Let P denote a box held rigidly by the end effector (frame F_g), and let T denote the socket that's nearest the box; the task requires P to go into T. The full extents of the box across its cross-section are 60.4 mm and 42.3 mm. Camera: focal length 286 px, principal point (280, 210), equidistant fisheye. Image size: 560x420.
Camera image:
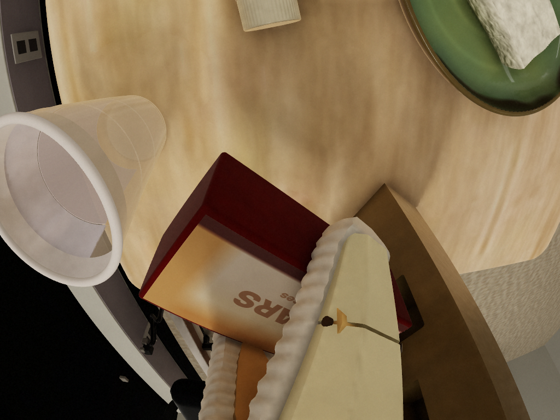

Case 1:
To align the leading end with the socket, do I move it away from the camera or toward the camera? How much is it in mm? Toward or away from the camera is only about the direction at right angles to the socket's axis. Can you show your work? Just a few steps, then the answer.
Leading end at (361, 321), socket at (379, 324)
Gap along the axis ≈ 23.7 mm
Pushed straight in, it lands at (386, 330)
Its miss has a component of 9.1 px toward the camera
Scale that way ≈ 1.08 px/mm
Offset = 9.1 / 1.08 = 8.4 mm
Answer: Away, 8.4 mm
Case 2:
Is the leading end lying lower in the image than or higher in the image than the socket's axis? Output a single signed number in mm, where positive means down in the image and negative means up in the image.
+2.5
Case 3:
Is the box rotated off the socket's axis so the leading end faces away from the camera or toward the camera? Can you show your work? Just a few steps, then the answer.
If it were straight, the box would be seen about 47° from end-on
It's seen about 42° from end-on
Its rear end leans 47 - 42 = 5° toward the camera, so its leading end points away from the camera
Answer: Away
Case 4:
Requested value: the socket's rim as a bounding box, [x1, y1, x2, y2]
[343, 273, 425, 371]
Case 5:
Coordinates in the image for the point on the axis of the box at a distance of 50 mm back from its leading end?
(300, 292)
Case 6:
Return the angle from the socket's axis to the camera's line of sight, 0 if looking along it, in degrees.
44 deg
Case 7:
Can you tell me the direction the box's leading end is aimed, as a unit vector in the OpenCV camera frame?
[0.77, 0.51, 0.38]
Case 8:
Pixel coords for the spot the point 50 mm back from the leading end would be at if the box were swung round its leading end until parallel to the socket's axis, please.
(294, 295)
